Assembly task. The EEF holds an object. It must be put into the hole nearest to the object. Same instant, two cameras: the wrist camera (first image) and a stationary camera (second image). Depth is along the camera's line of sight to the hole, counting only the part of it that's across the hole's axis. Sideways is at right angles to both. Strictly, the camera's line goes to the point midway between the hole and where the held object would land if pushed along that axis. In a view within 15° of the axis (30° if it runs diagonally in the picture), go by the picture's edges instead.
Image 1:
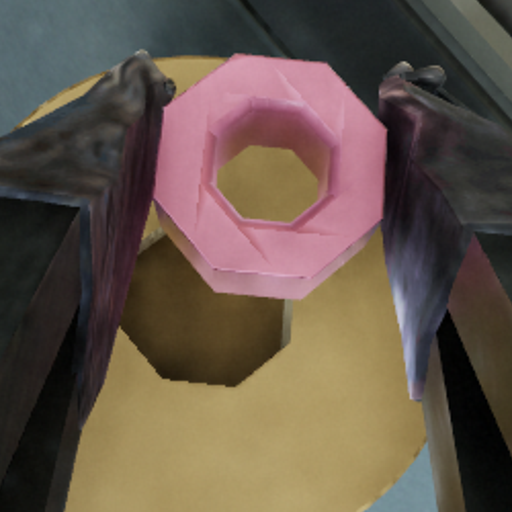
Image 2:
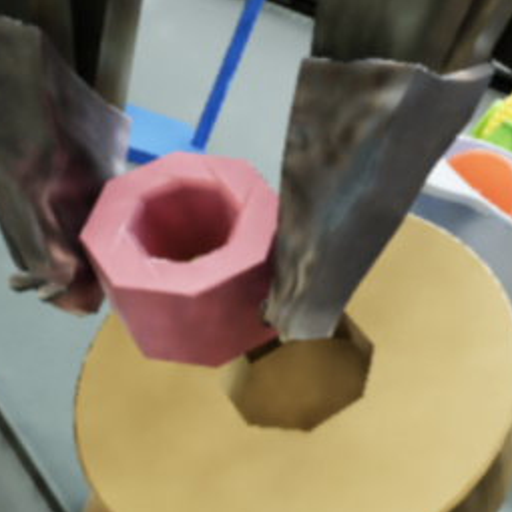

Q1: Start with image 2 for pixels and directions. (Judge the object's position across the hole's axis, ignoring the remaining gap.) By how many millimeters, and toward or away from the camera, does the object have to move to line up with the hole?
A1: 4 mm away from the camera.

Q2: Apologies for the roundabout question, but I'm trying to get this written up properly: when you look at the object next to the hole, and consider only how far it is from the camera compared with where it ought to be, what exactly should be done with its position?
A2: Move it farther from the camera

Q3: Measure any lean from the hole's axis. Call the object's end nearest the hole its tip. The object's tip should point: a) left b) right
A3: b

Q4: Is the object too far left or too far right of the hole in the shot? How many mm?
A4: Left, 7 mm

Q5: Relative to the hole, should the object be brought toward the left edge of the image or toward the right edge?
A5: It should be brought toward the right edge.
